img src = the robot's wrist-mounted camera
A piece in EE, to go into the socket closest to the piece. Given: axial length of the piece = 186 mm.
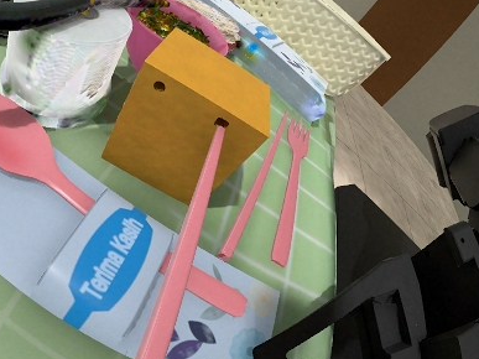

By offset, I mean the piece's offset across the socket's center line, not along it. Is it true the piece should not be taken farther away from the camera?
Yes

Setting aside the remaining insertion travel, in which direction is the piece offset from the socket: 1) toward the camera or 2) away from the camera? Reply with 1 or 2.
2

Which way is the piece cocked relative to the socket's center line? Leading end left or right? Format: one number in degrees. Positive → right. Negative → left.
1
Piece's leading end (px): (220, 129)
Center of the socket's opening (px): (221, 123)
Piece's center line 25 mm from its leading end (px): (207, 174)
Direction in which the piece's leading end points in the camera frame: [0.24, -0.61, 0.76]

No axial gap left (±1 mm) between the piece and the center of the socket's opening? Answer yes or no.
Yes
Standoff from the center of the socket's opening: 0.3 mm
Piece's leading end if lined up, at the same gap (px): (221, 124)
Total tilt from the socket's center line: 1°
